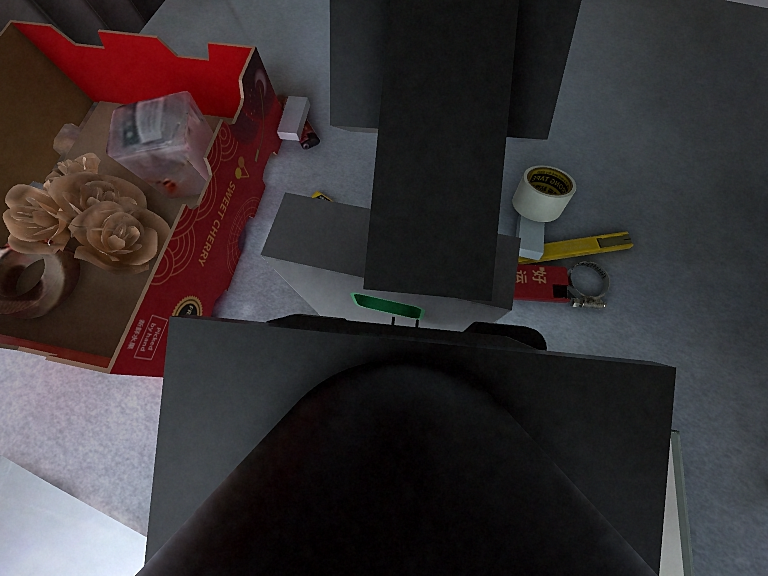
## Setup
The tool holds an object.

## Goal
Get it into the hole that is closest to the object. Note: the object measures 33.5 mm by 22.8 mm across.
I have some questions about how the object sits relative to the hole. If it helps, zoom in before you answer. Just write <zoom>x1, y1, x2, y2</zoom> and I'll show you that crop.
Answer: <zoom>300, 260, 480, 440</zoom>
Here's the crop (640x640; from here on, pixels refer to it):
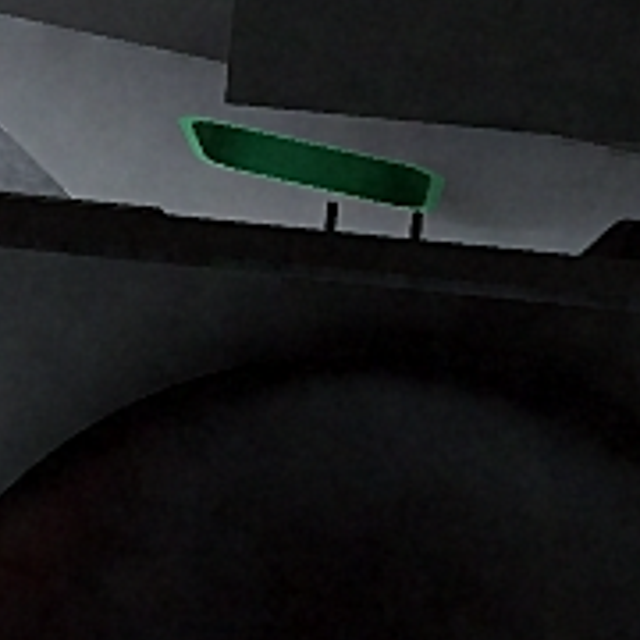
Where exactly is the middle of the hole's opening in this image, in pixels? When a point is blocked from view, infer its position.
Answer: [311, 166]
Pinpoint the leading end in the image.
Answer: [374, 212]
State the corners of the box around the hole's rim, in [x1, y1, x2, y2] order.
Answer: [186, 116, 434, 212]
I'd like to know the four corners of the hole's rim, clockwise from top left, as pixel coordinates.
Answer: [186, 116], [434, 172], [422, 212], [207, 162]
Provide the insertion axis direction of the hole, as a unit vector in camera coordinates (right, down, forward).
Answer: [0.24, -0.92, 0.30]
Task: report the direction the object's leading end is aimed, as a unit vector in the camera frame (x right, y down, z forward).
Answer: [0.13, -0.91, 0.40]
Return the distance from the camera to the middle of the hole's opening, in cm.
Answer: 17.4 cm
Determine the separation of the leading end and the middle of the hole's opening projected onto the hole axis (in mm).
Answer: 4.2 mm
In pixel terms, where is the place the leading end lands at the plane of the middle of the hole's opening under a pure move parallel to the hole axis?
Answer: [380, 186]
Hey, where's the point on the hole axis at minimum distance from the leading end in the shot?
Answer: [305, 192]
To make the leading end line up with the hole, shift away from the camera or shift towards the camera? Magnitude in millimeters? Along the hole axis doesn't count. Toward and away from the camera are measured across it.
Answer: Unclear from this view: somewhere between 6.0 mm towards and 4.0 mm away. A closer look or another angle would help.
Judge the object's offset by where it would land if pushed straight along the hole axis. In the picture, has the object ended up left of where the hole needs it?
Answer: No
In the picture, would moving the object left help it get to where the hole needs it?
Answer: Yes
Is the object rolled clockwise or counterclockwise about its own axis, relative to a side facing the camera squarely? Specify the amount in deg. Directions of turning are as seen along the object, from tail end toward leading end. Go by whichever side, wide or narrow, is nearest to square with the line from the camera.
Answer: 0°
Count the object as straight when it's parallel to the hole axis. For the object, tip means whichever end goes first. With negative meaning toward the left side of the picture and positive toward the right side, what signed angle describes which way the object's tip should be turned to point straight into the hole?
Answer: +6°
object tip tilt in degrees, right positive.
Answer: -6
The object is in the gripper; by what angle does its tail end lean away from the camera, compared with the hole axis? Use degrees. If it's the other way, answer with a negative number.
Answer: -6
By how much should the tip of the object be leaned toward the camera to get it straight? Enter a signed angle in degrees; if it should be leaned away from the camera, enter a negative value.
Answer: 6°
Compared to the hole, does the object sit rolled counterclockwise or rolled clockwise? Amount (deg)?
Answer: 0°
